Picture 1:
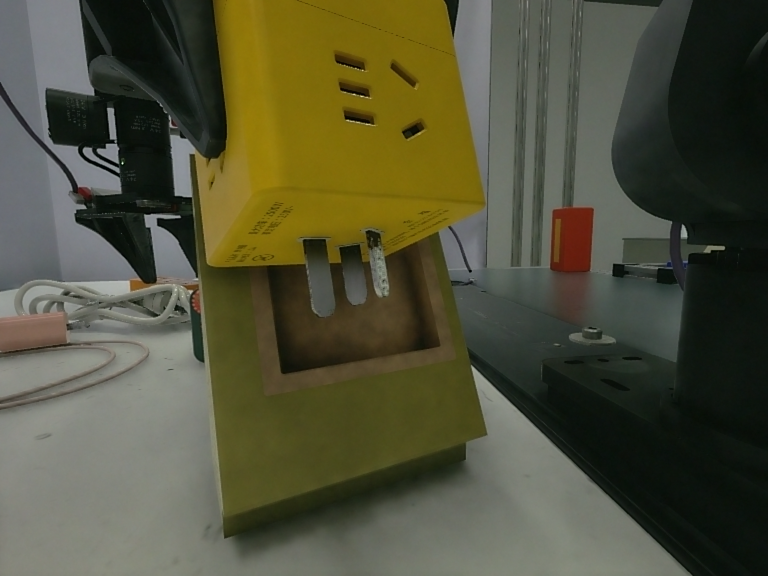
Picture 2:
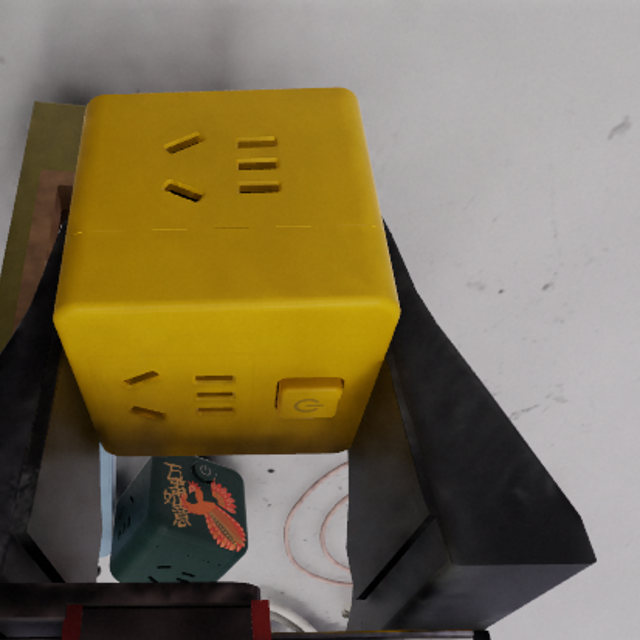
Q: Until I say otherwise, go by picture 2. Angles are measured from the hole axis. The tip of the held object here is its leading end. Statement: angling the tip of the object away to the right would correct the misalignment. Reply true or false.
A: false

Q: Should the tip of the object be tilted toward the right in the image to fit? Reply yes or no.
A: no

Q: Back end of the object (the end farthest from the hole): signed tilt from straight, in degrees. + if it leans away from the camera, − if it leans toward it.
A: 6°

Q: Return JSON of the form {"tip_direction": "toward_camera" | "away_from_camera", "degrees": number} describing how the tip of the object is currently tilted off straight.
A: {"tip_direction": "toward_camera", "degrees": 6}

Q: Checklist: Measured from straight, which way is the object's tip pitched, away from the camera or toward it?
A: The tip is pitched 6° toward the camera.

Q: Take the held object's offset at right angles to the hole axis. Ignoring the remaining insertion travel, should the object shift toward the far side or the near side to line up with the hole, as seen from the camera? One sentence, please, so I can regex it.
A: It should shift toward the far side.

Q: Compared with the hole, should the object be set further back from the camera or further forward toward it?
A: Further back

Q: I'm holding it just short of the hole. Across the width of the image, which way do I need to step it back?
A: To the left.

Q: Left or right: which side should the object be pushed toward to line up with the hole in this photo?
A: left

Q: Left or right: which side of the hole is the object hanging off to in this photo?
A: right
